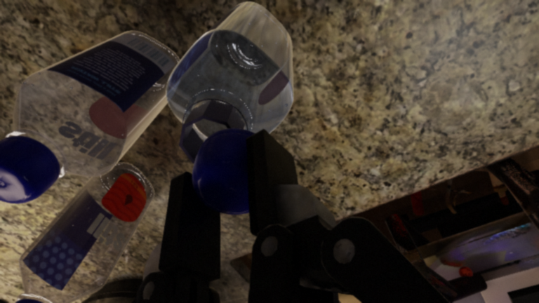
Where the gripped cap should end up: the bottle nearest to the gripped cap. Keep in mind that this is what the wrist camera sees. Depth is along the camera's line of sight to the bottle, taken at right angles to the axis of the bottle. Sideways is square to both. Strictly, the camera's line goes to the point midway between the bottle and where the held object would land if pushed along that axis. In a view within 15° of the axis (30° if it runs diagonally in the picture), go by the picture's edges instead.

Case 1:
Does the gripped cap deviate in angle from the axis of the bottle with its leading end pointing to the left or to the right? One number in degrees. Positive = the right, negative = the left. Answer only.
-2
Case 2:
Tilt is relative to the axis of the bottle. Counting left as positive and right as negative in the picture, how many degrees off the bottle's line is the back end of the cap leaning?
-2°
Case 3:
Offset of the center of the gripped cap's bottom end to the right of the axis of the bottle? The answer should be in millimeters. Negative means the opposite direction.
13
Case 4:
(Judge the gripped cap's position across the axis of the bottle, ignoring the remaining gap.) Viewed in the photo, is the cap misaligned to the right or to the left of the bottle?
Right
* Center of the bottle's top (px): (209, 143)
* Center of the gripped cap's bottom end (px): (237, 157)
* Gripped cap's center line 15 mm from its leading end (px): (232, 182)
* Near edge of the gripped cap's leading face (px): (249, 128)
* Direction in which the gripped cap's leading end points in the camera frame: [0.04, -0.60, 0.80]
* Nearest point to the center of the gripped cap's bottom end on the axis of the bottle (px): (206, 149)
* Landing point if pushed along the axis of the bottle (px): (239, 151)
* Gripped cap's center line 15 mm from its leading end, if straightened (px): (232, 179)
